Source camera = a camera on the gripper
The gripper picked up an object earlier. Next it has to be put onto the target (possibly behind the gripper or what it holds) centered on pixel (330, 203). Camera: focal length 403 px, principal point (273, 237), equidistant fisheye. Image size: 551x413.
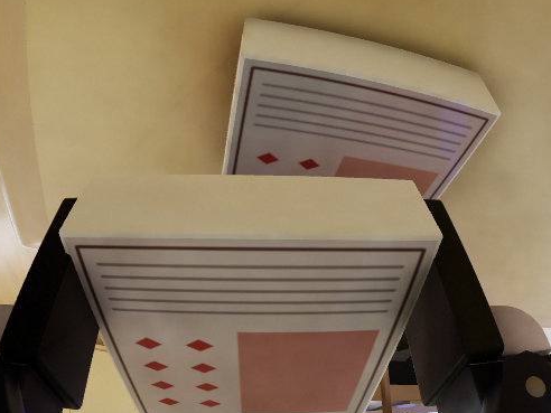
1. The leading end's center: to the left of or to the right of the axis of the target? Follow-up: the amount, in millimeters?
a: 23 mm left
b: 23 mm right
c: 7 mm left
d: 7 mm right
a
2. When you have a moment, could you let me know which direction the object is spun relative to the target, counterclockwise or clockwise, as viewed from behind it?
Counterclockwise
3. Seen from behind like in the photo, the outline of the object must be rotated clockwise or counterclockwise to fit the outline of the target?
clockwise
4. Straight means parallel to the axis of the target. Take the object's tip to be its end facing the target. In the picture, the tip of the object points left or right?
left
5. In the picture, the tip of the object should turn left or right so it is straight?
right
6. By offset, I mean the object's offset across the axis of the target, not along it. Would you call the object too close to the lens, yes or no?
No
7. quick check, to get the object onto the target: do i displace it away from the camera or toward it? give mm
toward the camera, 5 mm
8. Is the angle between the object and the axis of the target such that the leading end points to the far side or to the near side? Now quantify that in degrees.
far side, 17.0°
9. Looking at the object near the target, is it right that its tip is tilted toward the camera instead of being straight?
No
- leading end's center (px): (250, 322)
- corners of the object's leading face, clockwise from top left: (89, 175), (413, 178), (342, 397), (159, 396)
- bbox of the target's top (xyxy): [211, 52, 504, 280]
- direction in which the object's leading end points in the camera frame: [-0.03, -0.64, 0.77]
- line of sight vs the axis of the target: 52.5°
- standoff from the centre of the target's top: 35 mm
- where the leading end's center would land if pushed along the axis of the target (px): (254, 215)
